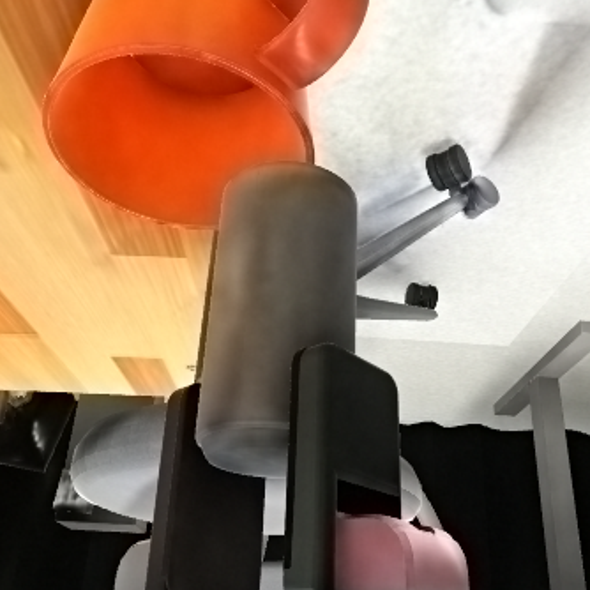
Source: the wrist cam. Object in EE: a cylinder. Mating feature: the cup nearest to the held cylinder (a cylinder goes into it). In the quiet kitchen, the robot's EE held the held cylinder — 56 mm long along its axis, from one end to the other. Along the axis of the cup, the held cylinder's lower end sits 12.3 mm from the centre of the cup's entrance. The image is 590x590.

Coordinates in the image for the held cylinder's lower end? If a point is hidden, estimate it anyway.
(290, 203)

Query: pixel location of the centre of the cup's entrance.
(181, 156)

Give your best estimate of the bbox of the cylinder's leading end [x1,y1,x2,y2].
[222, 158, 357, 240]

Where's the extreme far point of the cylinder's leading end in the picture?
(281, 239)

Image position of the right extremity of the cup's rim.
(304, 173)

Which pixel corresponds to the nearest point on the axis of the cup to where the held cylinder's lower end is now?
(174, 202)

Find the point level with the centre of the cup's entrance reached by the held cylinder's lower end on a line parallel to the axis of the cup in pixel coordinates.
(293, 156)

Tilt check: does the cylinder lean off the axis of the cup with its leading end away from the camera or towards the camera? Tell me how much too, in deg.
0°

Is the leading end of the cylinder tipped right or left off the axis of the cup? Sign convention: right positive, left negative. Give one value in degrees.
0

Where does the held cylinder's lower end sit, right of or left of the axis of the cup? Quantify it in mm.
23.9 mm right

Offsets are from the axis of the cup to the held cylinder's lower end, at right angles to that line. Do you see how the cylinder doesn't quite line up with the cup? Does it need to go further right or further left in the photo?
It needs to go further left.

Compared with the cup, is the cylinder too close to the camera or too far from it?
Too close

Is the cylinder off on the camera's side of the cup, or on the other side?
the camera's side
